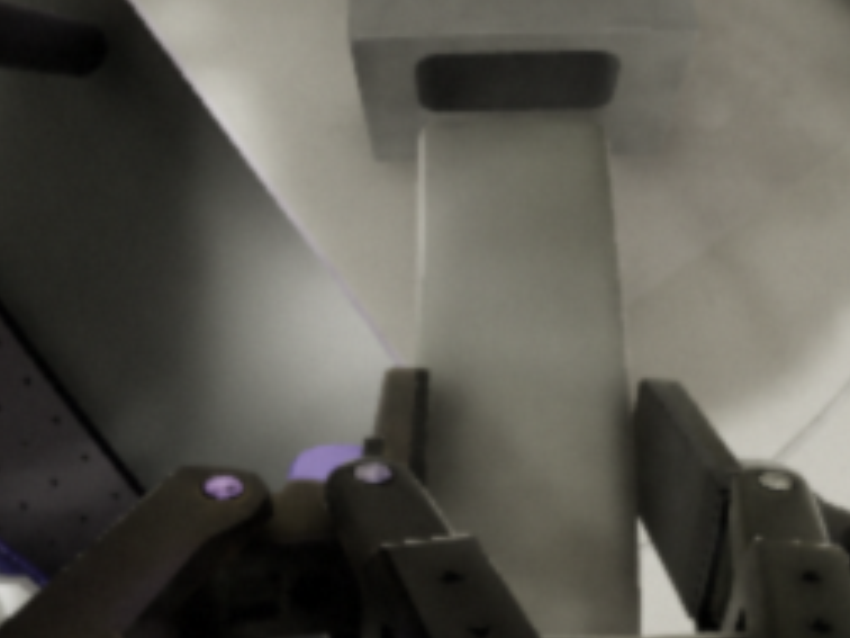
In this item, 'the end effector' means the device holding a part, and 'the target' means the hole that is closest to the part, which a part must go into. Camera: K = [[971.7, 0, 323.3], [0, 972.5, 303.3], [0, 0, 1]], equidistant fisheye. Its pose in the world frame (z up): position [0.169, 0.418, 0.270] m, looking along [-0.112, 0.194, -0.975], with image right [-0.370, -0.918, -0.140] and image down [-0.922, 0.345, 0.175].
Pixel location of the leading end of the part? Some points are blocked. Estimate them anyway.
[512, 136]
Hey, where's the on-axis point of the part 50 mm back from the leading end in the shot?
[521, 352]
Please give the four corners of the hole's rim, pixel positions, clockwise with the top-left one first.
[412, 54], [623, 50], [610, 109], [419, 113]
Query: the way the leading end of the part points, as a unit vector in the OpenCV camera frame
[0.06, -0.90, 0.43]
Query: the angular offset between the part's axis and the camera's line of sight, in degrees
55 deg
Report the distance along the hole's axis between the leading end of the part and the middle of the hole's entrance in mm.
10.6 mm
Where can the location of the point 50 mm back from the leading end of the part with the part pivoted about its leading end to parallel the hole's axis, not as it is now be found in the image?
[522, 361]
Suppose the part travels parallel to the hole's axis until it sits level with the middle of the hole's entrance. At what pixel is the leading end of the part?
[509, 94]
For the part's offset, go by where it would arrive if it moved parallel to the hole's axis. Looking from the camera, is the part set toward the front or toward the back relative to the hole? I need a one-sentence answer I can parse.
It is set toward the back.
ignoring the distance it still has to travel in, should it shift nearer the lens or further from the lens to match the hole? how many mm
nearer the lens, 4.8 mm
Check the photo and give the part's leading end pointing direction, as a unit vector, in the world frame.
[0.76, -0.28, -0.58]
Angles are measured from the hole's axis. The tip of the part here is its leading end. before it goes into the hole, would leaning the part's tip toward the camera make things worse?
no
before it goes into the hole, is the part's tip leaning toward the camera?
no
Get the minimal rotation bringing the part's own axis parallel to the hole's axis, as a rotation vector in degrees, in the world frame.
[-2, -6, 1]
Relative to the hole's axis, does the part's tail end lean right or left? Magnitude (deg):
0 deg
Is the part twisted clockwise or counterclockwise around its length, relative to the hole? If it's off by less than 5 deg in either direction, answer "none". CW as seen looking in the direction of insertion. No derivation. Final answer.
none
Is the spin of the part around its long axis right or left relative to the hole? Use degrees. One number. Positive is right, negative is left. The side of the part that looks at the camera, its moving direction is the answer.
0
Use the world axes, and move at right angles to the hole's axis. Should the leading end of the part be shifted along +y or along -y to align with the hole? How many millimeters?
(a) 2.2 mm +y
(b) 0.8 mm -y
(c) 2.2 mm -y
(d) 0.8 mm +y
c
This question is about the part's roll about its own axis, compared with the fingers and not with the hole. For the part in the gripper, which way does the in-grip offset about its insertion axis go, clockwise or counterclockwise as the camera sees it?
counterclockwise
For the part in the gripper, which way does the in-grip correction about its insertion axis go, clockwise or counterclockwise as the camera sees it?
clockwise
